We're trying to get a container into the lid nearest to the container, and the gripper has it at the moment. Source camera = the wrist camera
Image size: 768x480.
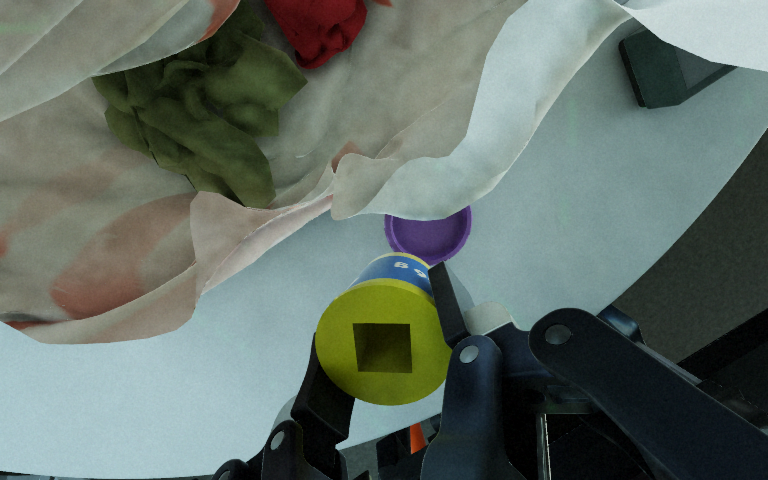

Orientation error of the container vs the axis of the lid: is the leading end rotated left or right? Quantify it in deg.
Right, 12°
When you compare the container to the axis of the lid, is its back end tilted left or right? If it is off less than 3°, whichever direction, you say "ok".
Left
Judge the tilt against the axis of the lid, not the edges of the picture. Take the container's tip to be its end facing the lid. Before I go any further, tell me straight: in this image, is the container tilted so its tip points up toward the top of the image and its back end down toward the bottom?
Yes
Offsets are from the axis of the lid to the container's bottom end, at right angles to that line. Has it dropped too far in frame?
Yes
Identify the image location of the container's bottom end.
(398, 288)
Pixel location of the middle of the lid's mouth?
(429, 222)
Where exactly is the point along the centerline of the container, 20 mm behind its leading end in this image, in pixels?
(394, 310)
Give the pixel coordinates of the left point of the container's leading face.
(358, 286)
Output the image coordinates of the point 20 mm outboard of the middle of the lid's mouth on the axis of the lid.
(438, 230)
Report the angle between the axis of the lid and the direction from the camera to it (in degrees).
17°
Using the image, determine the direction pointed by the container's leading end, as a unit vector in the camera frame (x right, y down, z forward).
[0.13, -0.32, 0.94]
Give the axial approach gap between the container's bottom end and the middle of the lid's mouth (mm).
32 mm
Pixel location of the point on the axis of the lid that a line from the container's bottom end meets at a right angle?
(445, 236)
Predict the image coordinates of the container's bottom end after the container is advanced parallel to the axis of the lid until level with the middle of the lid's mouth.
(390, 266)
